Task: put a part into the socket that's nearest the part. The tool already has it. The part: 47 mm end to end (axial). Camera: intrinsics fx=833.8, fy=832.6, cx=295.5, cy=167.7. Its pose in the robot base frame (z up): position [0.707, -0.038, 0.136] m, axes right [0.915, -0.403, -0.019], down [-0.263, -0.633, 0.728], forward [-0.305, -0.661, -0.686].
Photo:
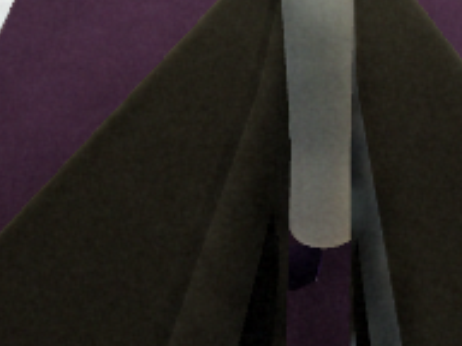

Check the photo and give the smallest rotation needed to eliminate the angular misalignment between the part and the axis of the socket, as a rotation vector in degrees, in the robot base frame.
[-4, 2, -7]
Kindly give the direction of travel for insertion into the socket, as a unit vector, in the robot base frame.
[-0.48, -0.88, 0.00]
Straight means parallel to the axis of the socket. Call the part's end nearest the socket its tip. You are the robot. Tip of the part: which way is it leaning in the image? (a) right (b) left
a
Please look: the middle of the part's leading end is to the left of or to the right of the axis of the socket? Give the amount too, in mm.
4.5 mm right
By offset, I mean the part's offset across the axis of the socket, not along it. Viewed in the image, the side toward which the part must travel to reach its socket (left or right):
Left
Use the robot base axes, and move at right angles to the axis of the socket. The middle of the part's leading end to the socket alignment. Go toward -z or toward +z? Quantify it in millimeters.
0.2 mm -z
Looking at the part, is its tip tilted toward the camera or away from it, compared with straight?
away
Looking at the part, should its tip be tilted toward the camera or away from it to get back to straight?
toward
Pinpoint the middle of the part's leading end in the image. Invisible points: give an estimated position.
(323, 245)
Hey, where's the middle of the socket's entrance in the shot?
(272, 265)
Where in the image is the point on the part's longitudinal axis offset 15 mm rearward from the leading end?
(320, 138)
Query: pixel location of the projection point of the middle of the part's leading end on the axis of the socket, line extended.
(274, 240)
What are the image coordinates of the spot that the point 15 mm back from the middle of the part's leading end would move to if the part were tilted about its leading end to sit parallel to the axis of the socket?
(345, 127)
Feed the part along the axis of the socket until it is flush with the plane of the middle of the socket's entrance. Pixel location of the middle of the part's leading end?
(319, 270)
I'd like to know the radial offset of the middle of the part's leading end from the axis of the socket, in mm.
4.5
